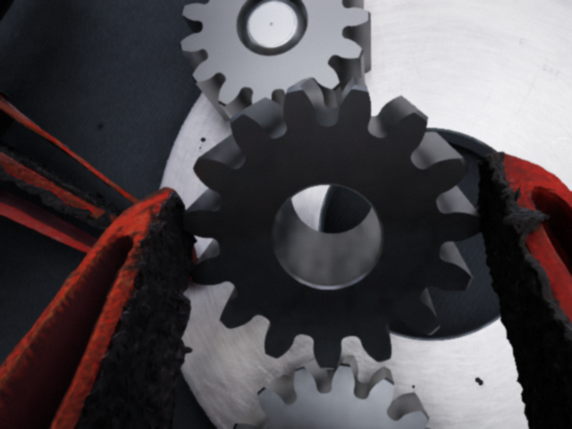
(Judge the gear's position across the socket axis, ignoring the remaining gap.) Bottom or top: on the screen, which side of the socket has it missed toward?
top

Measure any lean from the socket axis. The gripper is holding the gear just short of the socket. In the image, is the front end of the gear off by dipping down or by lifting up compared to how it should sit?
up

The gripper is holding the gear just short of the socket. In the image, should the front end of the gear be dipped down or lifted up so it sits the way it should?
down

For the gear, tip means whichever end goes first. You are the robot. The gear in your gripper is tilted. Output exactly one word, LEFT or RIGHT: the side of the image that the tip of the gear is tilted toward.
LEFT

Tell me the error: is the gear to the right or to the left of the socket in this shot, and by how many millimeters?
To the left, 19.7 millimeters

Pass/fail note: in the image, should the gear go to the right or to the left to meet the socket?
To the right
